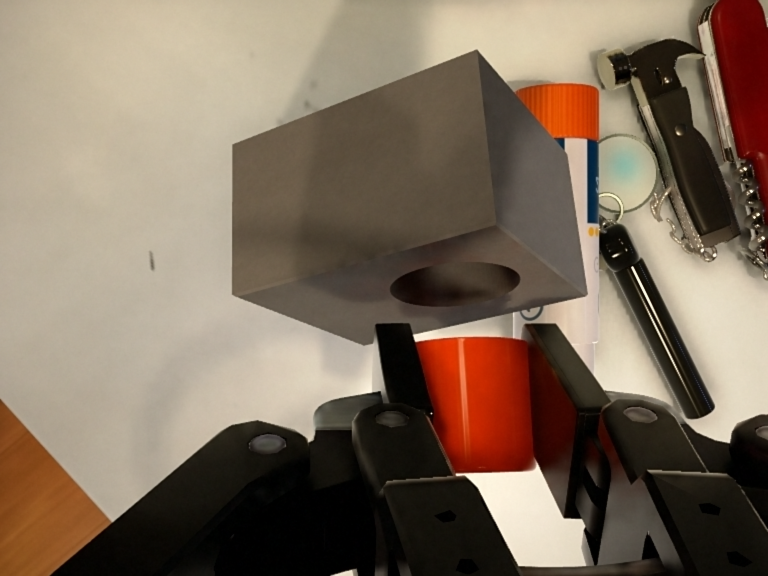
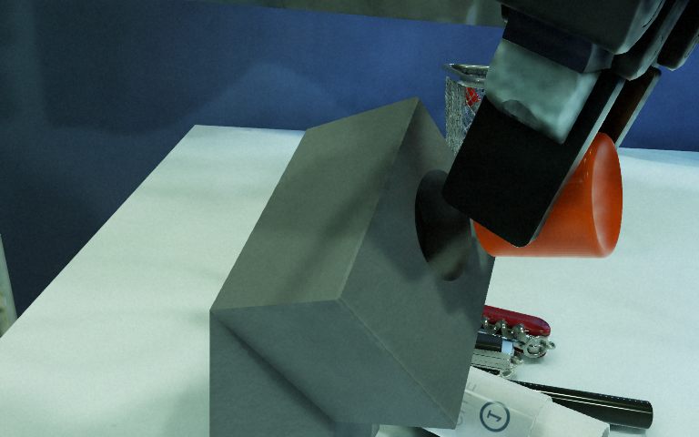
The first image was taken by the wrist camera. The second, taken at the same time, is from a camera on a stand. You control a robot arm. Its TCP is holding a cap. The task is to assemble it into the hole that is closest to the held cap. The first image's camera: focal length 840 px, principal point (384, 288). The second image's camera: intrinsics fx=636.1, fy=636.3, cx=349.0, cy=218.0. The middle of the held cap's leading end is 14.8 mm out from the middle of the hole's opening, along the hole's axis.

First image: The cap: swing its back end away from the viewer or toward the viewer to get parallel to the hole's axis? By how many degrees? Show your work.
Leading end at (463, 346)
20 mm back along its center line: (467, 446)
If it were straight, that would be at (472, 444)
The difference has a component of 1.9 px away from the viewer
At about 0.77 px/mm, that's 1.9 / 0.77 = 2.5 mm
Its back end leans asin(2.5 / 20) = 7° that way, so its leading end points toward the viewer
Answer: Toward, 7°
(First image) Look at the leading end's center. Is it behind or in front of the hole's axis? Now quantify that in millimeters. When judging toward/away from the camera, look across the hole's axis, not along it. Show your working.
The first image: leading end at (463, 346), hole at (454, 285)
The second image: leading end at (495, 198), hole at (445, 224)
Let g be the gap along the axis, d the offset away from the first image's camera, and s the offset to the right in the first image
s ≈ 0.6 mm
In the first image it looks 12.5 mm out along the axis: 0.94 g + 0.33 d = 12.5
In the second image it looks -4.3 mm across the axis (down is positive): 0.94 d - 0.35 s = -4.3
Solving: g = 14.8 mm, d = -4.4 mm
Answer: In front, 4.4 mm
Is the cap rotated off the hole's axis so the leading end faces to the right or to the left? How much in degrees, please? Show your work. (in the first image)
Leading end at (463, 346)
20 mm back along its center line: (467, 446)
If it were straight, that would be at (472, 444)
The difference has a component of 4.6 px to the left
At about 5.07 px/mm, that's 4.6 / 5.07 = 0.9 mm
Its back end leans asin(0.9 / 20) = 3° that way, so its leading end points to the right
Answer: Right, 3°
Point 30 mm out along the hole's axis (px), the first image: (467, 424)
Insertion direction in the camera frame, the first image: [-0.06, -0.94, 0.34]
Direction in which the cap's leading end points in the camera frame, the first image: [-0.03, -0.98, 0.21]
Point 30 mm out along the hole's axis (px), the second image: (564, 206)
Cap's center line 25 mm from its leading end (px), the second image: (607, 195)
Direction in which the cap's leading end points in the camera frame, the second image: [-0.80, 0.01, 0.60]
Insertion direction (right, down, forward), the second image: [-0.79, 0.14, 0.60]
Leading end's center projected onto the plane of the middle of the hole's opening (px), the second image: (440, 208)
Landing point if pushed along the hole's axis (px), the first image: (456, 278)
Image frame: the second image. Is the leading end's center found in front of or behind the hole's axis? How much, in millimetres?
In front, 0.9 mm
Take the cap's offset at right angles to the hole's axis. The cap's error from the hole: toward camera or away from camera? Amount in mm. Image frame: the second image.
Toward camera, 0.9 mm.
